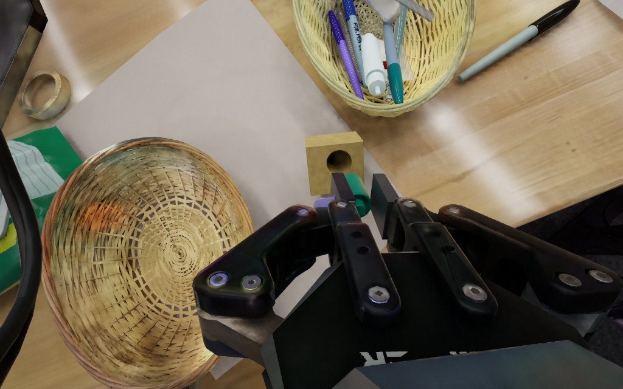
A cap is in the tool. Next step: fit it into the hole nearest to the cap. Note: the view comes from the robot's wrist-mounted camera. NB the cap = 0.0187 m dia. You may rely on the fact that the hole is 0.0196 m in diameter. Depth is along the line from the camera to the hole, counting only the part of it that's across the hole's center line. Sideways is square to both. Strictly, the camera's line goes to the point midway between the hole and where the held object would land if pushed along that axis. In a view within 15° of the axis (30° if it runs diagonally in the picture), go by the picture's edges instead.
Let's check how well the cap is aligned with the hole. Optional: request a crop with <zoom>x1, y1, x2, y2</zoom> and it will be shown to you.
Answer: <zoom>280, 130, 380, 230</zoom>
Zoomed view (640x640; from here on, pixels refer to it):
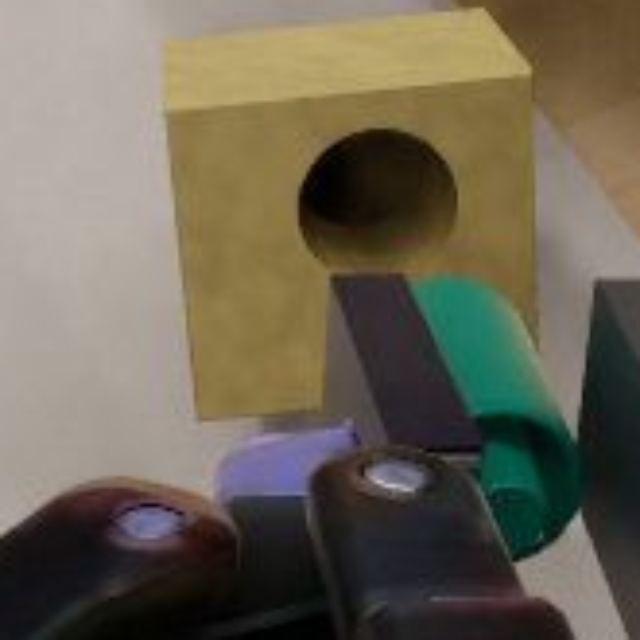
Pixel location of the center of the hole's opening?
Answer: (377, 207)
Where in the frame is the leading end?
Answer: (441, 361)
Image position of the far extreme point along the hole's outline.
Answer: (404, 277)
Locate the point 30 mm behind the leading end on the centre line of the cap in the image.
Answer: (494, 489)
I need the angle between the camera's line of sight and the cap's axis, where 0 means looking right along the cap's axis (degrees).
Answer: 25°
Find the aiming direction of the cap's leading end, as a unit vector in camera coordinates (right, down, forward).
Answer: [-0.04, -0.41, 0.91]
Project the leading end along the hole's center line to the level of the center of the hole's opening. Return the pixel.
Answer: (398, 250)
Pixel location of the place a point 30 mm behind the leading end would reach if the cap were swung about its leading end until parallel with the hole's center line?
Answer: (491, 492)
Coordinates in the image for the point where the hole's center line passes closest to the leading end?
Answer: (417, 313)
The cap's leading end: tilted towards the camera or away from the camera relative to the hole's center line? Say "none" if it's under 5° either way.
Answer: none
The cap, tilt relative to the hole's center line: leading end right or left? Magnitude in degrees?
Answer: Left, 1°
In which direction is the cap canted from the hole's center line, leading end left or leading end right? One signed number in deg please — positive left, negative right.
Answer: 1
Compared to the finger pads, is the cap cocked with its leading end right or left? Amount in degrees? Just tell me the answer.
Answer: Left, 1°
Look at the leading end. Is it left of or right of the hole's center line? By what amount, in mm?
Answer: Right, 0.5 mm
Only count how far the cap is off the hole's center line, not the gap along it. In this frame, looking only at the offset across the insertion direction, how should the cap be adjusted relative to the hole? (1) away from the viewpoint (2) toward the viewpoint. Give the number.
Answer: 2
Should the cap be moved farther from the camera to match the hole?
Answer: No
